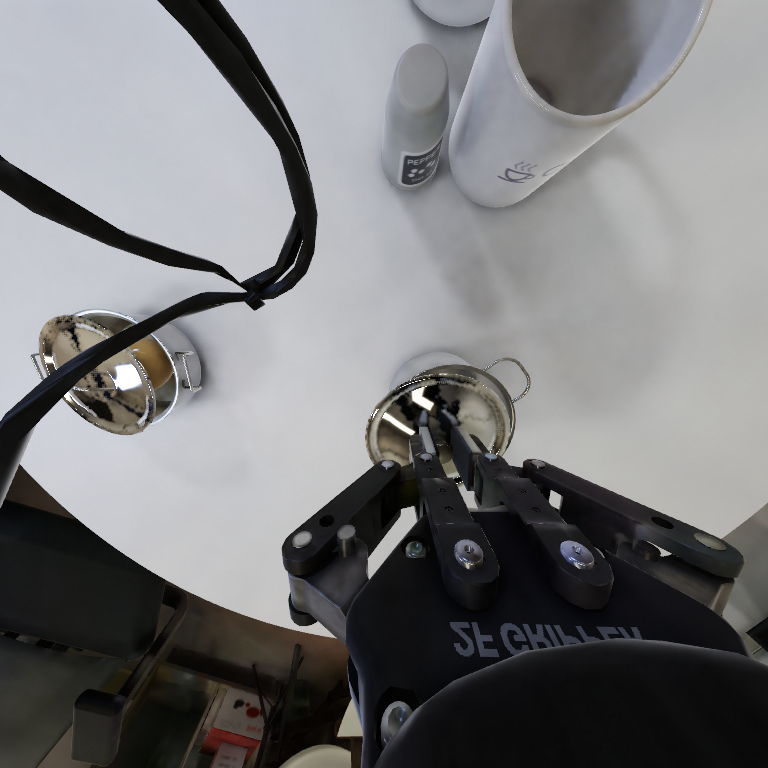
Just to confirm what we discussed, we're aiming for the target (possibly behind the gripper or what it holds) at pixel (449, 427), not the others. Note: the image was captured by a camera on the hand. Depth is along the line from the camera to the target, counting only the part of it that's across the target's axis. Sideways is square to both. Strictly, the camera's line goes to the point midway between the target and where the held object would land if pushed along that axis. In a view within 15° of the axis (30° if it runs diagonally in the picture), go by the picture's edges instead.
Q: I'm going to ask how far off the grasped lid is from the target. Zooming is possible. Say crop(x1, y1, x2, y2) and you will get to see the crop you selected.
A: crop(290, 320, 550, 580)
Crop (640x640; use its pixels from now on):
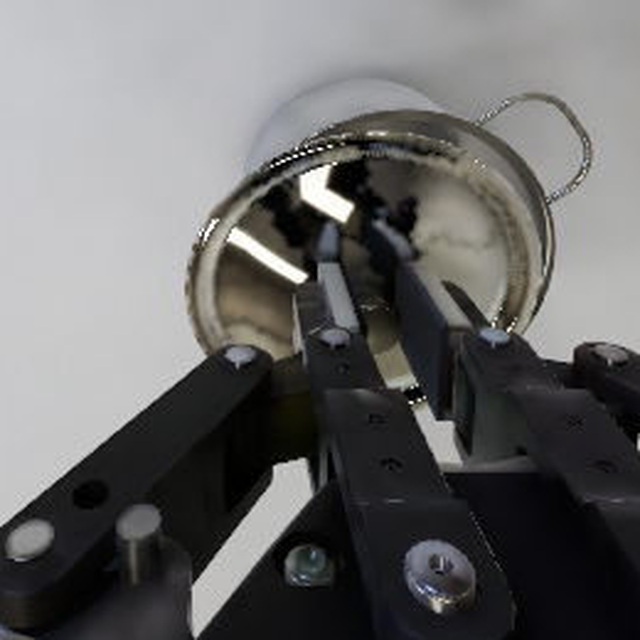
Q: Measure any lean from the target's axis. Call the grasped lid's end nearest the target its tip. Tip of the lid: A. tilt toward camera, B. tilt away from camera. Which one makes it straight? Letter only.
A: B
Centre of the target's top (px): [393, 265]
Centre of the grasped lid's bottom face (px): [358, 288]
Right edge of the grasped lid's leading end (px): [507, 234]
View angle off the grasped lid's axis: 38.3°
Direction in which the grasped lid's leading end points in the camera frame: [0.00, -0.42, 0.91]
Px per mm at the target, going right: 3.4
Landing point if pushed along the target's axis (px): [352, 272]
